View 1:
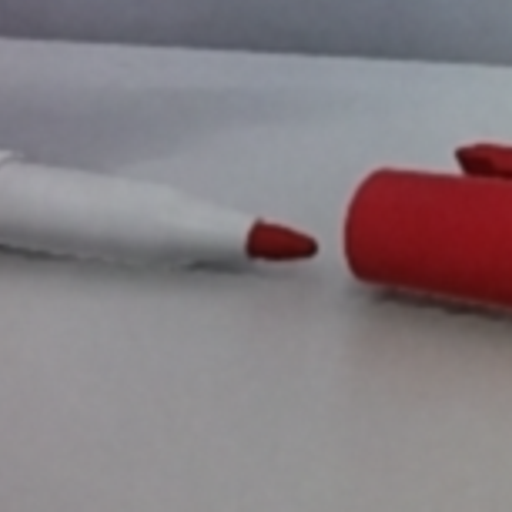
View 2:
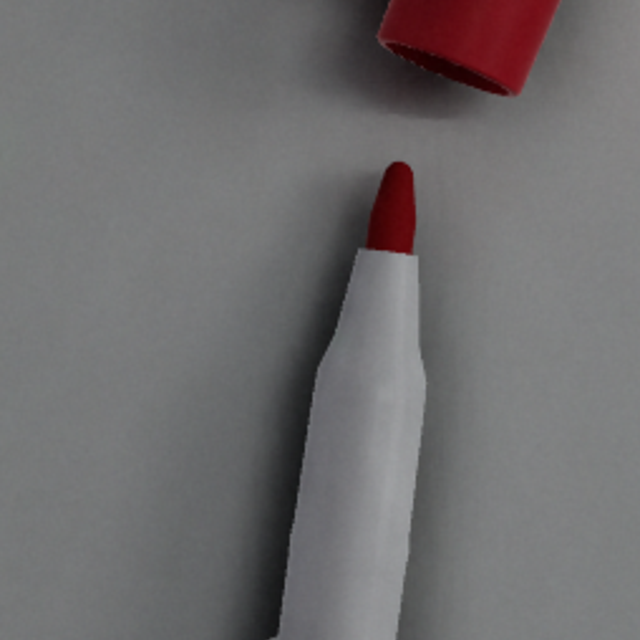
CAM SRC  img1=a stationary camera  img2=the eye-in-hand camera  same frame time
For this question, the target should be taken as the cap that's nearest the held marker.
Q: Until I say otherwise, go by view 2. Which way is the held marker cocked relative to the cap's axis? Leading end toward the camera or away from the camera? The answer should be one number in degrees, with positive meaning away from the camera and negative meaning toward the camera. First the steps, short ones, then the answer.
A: If it were straight, the held marker would be seen about 86° from end-on
It's seen about 84° from end-on
Its back end leans 86 - 84 = 2° toward the camera, so its leading end points away from the camera
So: 2

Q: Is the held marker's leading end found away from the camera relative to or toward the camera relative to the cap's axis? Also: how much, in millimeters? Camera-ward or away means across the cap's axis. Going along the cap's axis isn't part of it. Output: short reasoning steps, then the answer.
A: View 2: leading end at (400,160), cap at (447,68)
View 1: leading end at (317,249), cap at (375,225)
Let g be the gap along the axis, d the offset away from view 2's camera, and s the offset to the right in view 2
s ≈ -0.6 mm
In view 2 it looks 7.3 mm out along the axis: 0.99 g + 0.11 d = 7.3
In view 1 it looks 3.0 mm across the axis (down is positive): 1.0 d + 0.1 s = 3.0
Solving: g = 7.0 mm, d = 3.1 mm
So: away, 3.1 mm

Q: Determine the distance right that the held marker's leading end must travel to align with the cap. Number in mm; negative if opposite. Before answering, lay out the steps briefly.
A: Leading end at (400,160), cap at (447,68)
Gap along the axis ≈ 6.9 mm
Pushed straight in, it lands at (437,70)
Its miss has a component of 8.5 px left
Scale that way ≈ 14.14 px/mm
Offset = 8.5 / 14.14 = 0.6 mm
So: 0.6
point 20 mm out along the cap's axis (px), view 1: (216,203)
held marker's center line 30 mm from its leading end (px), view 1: (48,208)
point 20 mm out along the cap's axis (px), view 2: (339,334)
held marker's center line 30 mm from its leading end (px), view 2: (344,577)
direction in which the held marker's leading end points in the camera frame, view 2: [0.13, -0.99, 0.00]
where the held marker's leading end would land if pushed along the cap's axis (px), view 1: (375,257)
